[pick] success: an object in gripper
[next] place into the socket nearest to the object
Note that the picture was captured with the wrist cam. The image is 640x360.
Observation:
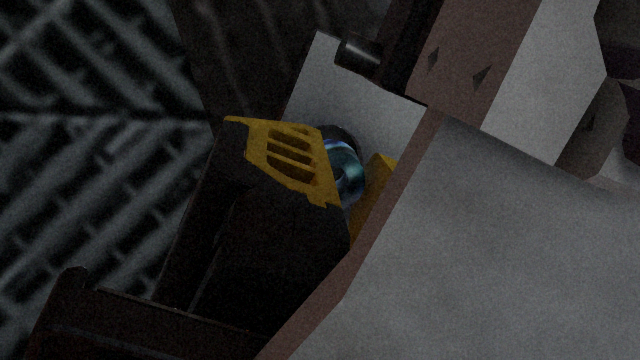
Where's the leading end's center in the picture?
(329, 167)
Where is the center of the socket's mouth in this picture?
(327, 160)
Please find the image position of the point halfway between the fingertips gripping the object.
(337, 157)
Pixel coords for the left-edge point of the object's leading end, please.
(298, 167)
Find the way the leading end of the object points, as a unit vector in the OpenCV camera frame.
[-0.06, -0.31, 0.95]
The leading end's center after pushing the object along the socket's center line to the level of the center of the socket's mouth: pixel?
(321, 161)
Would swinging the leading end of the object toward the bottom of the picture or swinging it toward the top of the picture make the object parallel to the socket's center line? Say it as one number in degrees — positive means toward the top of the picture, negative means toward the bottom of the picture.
-10
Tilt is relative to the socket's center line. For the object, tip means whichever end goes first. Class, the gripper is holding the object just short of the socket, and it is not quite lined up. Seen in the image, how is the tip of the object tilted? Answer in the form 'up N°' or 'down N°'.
up 10°
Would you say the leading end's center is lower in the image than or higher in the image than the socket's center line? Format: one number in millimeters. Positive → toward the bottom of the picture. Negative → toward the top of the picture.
0.3
